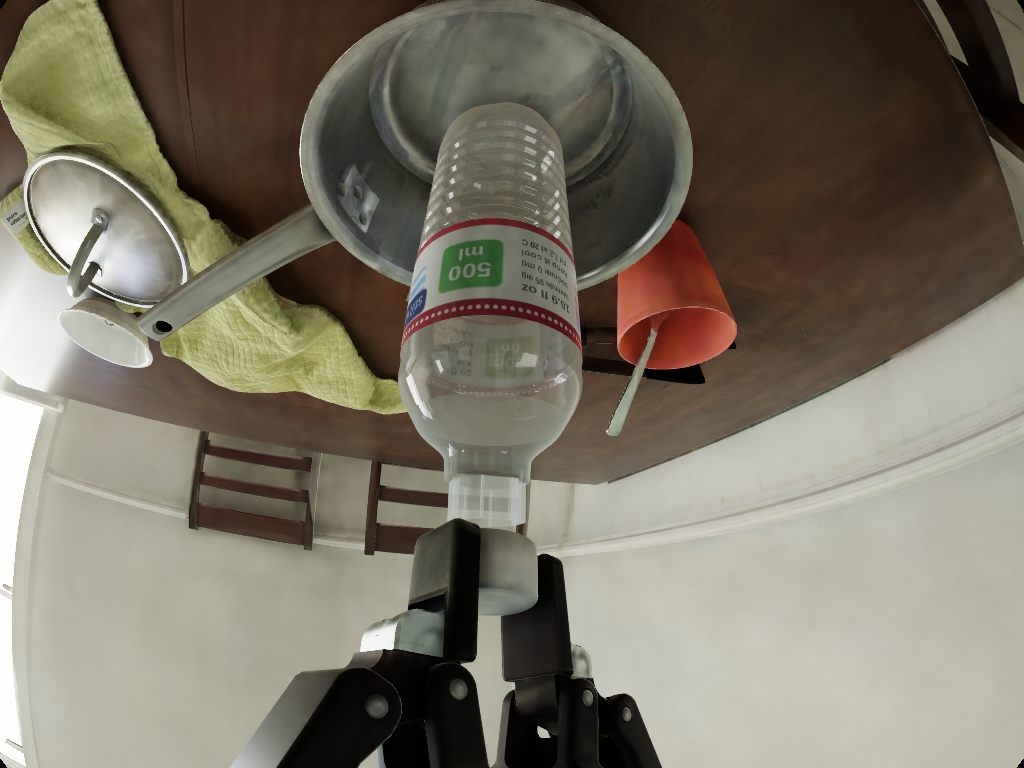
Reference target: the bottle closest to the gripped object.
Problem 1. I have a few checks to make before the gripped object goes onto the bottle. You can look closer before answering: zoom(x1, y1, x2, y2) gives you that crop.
zoom(440, 480, 590, 630)
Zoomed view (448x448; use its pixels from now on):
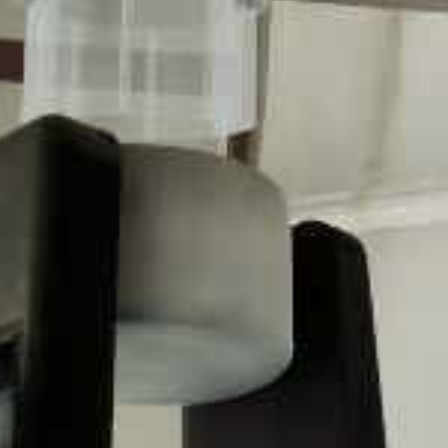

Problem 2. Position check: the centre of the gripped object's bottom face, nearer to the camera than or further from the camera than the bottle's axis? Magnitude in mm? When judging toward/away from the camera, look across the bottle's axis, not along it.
Can't tell exactly from this view: probably between 15 mm nearer and 3 mm nearer. I'd look again from closer, or from another side.

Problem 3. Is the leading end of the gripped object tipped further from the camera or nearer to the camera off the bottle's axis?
Further

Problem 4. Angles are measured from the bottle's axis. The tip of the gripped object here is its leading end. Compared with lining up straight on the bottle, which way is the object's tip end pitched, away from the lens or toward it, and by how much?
Away from the lens, 21°

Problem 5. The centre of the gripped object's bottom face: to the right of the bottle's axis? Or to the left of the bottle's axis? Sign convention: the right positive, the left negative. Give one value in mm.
0

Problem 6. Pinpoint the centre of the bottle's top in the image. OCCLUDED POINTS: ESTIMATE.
(136, 126)

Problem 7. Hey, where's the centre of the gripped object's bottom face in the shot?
(137, 210)

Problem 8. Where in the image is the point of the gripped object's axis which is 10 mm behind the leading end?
(135, 303)

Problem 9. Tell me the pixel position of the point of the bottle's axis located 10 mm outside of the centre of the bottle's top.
(134, 219)

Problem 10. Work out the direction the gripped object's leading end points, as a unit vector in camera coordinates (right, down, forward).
[-0.01, -0.69, 0.72]

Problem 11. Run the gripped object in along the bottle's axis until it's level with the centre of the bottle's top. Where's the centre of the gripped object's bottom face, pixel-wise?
(139, 117)

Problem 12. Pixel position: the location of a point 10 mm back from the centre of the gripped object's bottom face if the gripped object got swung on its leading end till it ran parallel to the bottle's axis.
(134, 309)

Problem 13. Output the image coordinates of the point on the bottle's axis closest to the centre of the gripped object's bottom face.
(134, 213)
